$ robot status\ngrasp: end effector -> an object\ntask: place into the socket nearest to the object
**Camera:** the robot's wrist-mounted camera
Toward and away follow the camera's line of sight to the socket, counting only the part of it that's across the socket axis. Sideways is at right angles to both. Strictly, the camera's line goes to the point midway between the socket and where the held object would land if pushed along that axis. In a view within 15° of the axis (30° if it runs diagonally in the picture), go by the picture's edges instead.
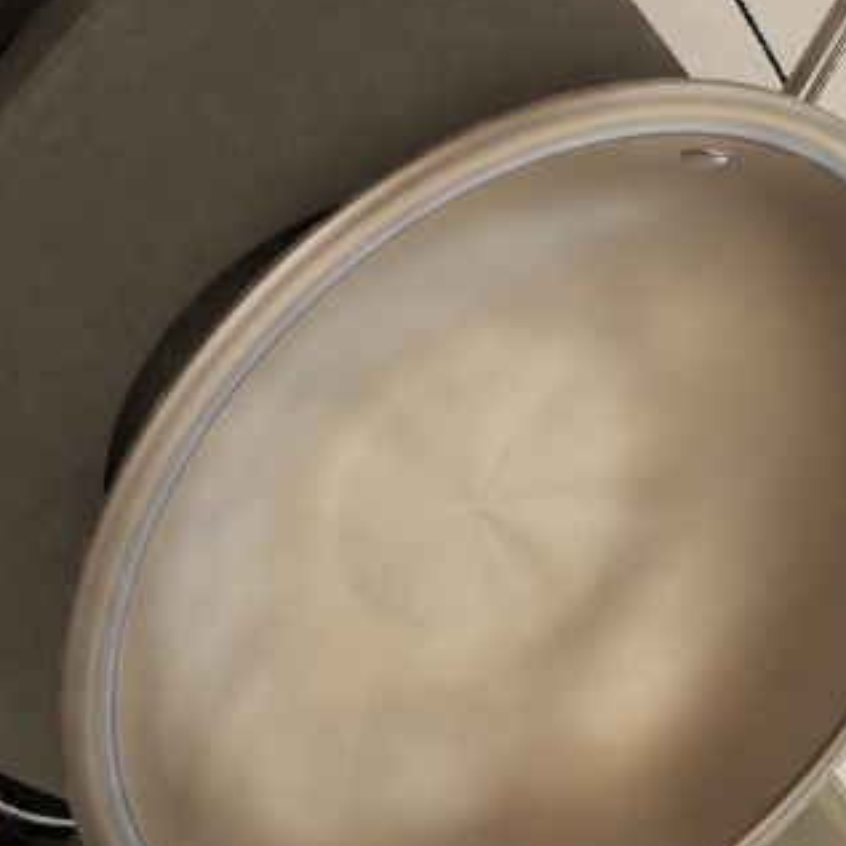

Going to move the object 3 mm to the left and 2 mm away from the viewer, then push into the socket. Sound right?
No. Swing the object's back end 11° to the left and 3° away from the viewer, pivoting on its leading end. Then make that move, and slide it straight in.
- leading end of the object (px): x=474, y=502
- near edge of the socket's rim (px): x=291, y=225
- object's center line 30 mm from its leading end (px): x=629, y=649
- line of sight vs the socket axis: 40°
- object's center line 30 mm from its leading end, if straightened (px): x=581, y=693
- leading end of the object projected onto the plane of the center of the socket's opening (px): x=456, y=471
